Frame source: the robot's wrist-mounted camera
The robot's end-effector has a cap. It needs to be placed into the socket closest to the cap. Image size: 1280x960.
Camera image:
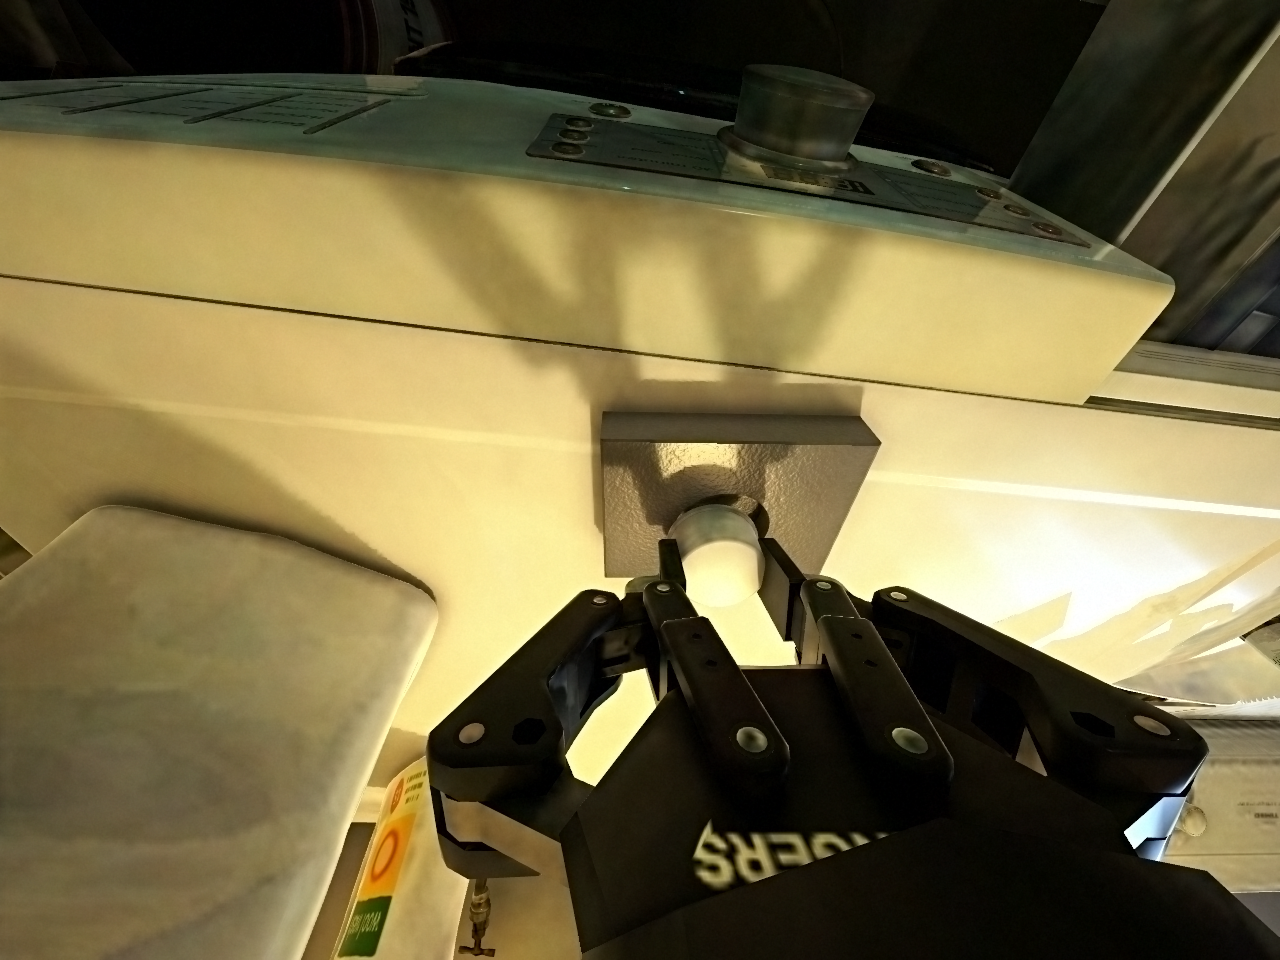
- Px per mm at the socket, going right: 2.4
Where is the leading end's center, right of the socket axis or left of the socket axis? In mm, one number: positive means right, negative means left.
-5.1
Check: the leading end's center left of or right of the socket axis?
Left
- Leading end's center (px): (711, 541)
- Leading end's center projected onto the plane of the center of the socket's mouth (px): (709, 531)
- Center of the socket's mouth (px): (721, 529)
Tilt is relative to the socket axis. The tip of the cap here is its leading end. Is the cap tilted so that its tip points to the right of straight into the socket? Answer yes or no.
no
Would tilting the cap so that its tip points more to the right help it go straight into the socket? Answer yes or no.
yes
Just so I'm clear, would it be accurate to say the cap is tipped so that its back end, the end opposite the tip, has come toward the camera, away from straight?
Yes
